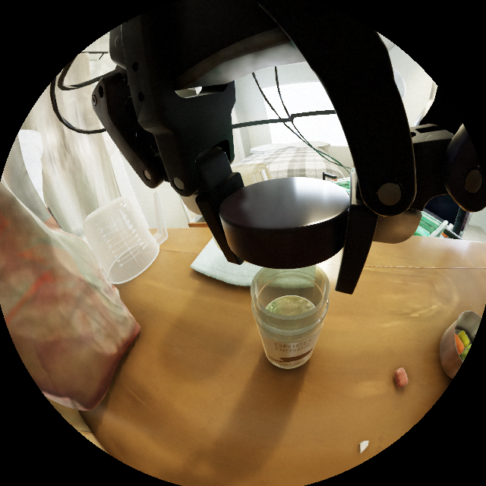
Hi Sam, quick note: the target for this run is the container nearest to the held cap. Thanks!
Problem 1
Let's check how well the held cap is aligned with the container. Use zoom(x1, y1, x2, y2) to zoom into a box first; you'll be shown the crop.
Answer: zoom(170, 150, 390, 370)
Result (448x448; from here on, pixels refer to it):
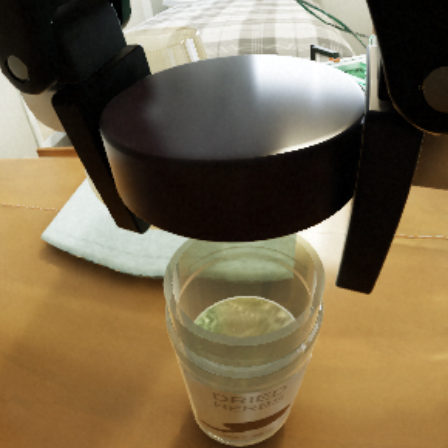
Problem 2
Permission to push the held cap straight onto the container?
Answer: Yes. It's lined up and straight, so slide it straight on.
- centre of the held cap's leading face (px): [238, 154]
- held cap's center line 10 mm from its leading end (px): [233, 101]
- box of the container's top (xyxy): [163, 219, 325, 346]
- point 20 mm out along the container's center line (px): [242, 207]
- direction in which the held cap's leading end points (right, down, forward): [0.20, 0.80, 0.56]
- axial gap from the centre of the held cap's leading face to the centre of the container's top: 32.1 mm
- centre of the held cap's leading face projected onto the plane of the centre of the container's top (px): [243, 274]
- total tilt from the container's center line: 0°
